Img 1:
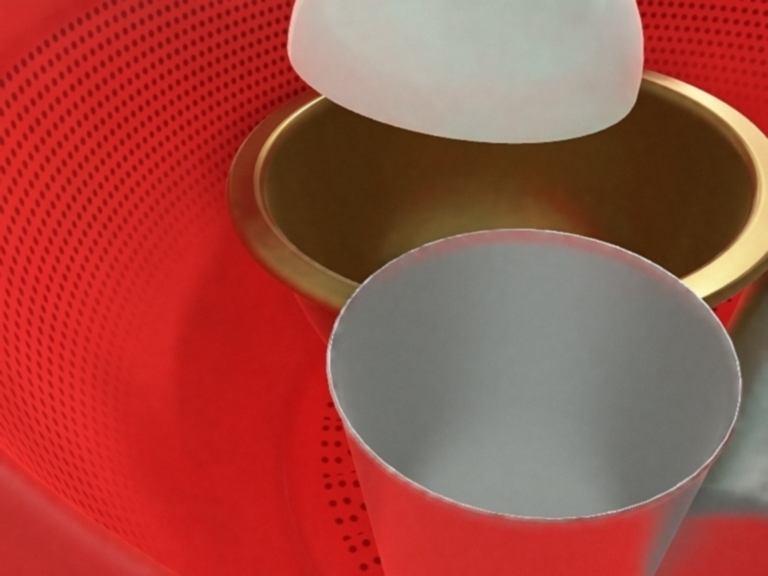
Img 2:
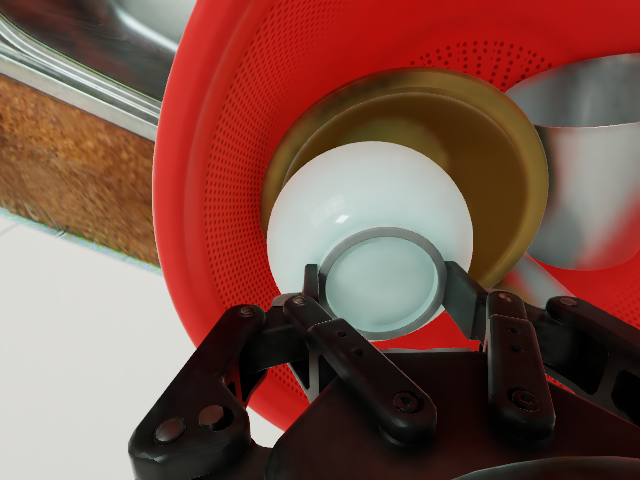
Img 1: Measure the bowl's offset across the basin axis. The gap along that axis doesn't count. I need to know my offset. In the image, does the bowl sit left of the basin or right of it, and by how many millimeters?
Left of it, 14.2 mm
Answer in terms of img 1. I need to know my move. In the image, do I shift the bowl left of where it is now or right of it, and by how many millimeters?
Right of it, 14.2 mm
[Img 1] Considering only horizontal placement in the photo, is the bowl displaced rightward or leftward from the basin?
It's displaced leftward.
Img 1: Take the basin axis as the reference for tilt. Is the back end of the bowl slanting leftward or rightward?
It slants rightward.
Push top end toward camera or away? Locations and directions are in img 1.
toward
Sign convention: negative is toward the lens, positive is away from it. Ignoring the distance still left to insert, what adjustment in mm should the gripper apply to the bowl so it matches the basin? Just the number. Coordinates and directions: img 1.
-19.9
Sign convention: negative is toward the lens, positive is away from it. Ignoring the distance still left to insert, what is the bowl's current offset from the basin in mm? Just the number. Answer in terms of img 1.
19.9
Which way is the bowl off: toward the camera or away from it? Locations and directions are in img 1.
Away from the camera, 19.9 mm.
